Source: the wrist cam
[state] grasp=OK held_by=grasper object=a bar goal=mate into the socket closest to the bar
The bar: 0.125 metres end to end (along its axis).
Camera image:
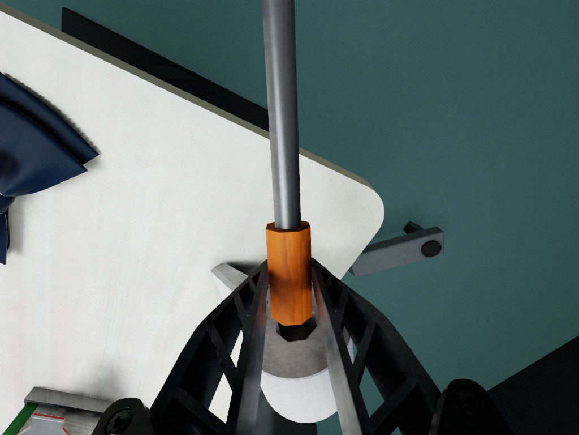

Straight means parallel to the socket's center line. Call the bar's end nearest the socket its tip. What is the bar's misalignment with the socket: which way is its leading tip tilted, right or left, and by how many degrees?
Left, 9.7 degrees
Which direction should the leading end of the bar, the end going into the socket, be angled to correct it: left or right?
right
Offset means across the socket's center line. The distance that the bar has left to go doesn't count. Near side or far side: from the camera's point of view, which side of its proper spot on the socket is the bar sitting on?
Near side
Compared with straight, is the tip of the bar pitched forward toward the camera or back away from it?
The tip is pitched forward toward the camera.
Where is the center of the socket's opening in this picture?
(295, 321)
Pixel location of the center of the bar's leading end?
(291, 312)
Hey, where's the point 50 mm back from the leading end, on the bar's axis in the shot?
(286, 196)
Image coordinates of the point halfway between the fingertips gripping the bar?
(289, 262)
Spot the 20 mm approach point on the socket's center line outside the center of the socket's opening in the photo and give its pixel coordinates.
(288, 292)
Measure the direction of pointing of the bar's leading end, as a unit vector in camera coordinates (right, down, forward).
[0.04, 0.97, 0.25]
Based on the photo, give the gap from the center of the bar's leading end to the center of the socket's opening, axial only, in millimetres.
15.1 mm
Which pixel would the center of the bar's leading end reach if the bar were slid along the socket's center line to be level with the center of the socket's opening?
(297, 334)
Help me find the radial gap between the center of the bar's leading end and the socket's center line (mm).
6.5 mm
